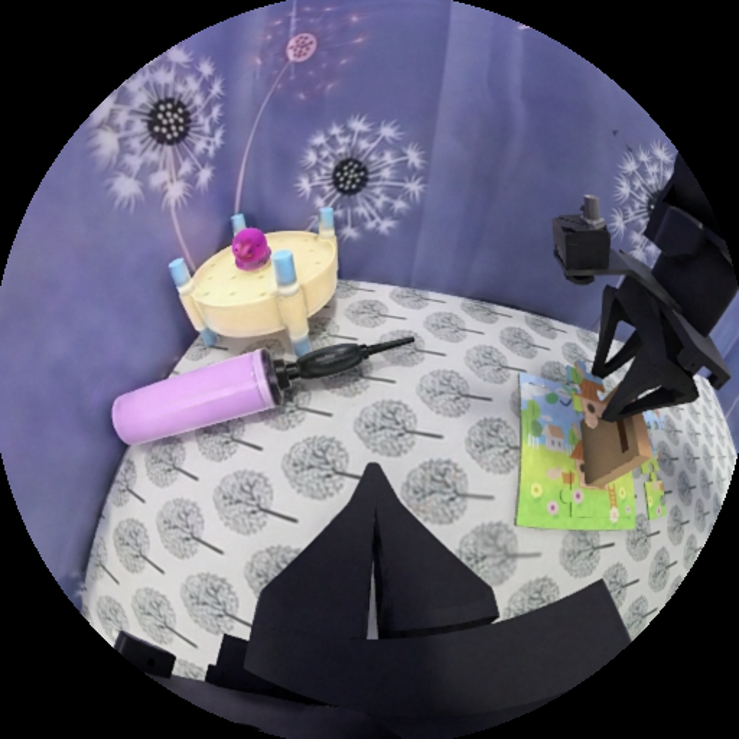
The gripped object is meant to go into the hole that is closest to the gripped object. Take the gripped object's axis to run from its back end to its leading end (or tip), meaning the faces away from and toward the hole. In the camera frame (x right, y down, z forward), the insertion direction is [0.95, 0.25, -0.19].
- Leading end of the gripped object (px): (606, 397)
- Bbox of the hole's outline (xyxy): [612, 397, 628, 453]
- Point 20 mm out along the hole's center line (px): (605, 419)
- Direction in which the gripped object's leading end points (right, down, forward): [0.95, 0.26, -0.18]
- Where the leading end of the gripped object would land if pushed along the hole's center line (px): (613, 400)
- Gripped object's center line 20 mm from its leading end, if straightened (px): (589, 392)
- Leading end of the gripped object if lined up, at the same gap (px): (612, 422)

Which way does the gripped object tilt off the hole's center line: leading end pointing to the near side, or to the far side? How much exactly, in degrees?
0 degrees

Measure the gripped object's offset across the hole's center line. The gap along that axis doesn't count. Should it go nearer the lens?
Yes
